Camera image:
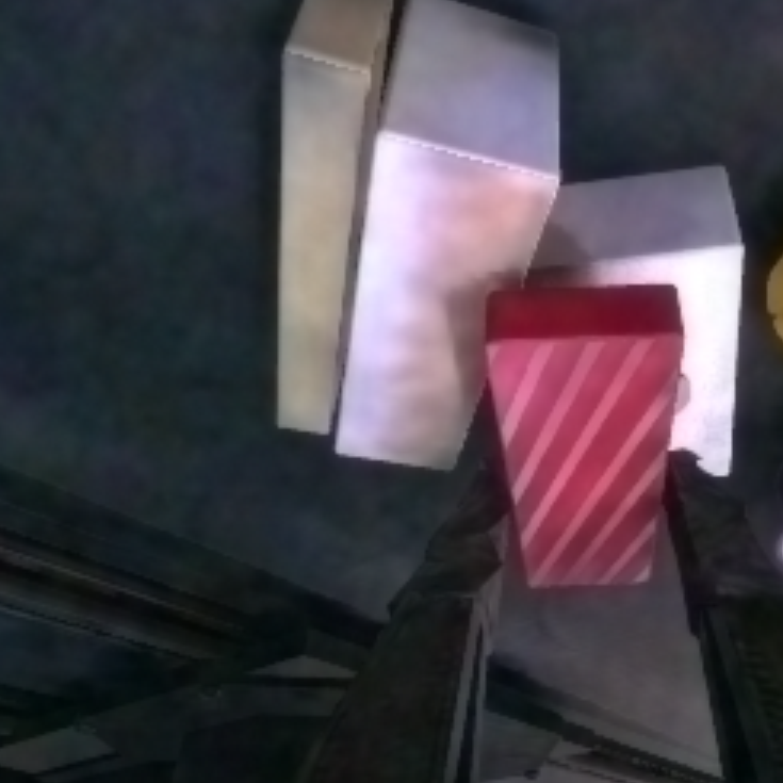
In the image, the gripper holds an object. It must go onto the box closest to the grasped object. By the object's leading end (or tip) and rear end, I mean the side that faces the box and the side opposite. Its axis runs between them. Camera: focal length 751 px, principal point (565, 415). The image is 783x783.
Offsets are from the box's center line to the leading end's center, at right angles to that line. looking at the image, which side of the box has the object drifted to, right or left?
left
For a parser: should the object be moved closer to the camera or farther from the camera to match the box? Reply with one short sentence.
It should be moved farther from the camera.
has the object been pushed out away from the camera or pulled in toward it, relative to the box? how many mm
pulled in toward the camera, 11.0 mm
